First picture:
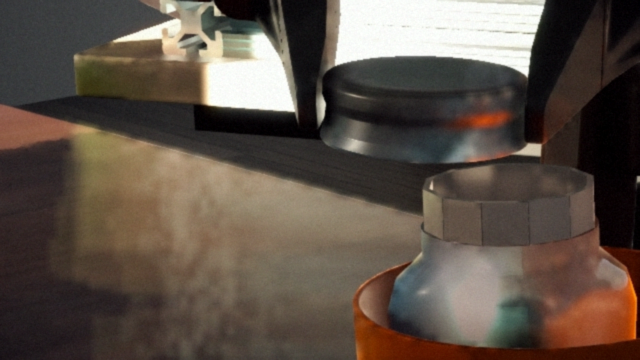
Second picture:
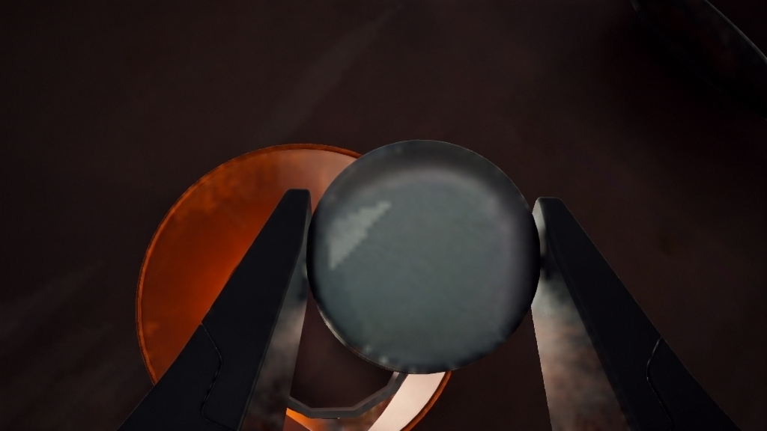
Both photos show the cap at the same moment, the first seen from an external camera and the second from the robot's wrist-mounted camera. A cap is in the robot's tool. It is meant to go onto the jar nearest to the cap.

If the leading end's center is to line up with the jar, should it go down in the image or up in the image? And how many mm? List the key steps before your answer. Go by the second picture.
Leading end at [418, 262], jar at [332, 329]
Gap along the axis ≈ 12.3 mm
Pushed straight on, it lands at [409, 269]
Its miss has a component of 60.6 px up in the image
Scale that way ≈ 4.87 px/mm
Offset = 60.6 / 4.87 = 12.4 mm
=> 12.4 mm down
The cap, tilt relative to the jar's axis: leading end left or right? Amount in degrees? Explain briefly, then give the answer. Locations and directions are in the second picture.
Leading end at [418, 262]
10 mm back along its center line: [423, 254]
If it were straight, that would be at [426, 255]
The difference has a component of 3.6 px left
At about 5.55 px/mm, that's 3.6 / 5.55 = 0.6 mm
Its back end leans asin(0.6 / 10) = 3° that way, so its leading end points right
=> 3° right
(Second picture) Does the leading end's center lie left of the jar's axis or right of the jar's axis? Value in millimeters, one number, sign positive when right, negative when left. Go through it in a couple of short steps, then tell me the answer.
Leading end at [418, 262], jar at [332, 329]
Gap along the axis ≈ 12.3 mm
Pushed straight on, it lands at [409, 269]
Its miss has a component of 76.7 px right
Scale that way ≈ 4.84 px/mm
Offset = 76.7 / 4.84 = 15.8 mm
=> 15.8
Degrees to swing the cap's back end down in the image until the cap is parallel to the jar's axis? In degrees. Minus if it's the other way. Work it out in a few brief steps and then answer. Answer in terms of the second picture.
Leading end at [418, 262]
10 mm back along its center line: [423, 254]
If it were straight, that would be at [426, 255]
The difference has a component of 1.1 px up in the image
At about 5.56 px/mm, that's 1.1 / 5.56 = 0.2 mm
Its back end leans asin(0.2 / 10) = 1° that way, so its leading end points down in the image
=> 1
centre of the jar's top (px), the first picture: [508, 182]
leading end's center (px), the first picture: [424, 138]
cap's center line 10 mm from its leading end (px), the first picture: [425, 89]
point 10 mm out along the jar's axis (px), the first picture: [507, 135]
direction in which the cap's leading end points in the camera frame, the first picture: [-0.01, 0.97, 0.26]
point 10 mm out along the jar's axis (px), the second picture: [334, 327]
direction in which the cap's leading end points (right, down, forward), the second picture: [-0.04, 0.20, 0.98]
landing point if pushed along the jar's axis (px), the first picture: [426, 197]
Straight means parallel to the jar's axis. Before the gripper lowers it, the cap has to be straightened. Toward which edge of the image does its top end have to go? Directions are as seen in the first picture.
Left
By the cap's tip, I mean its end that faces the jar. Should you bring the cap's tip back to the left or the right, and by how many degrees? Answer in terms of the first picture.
The right, 4°
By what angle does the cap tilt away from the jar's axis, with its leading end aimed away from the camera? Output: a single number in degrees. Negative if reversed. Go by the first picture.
1
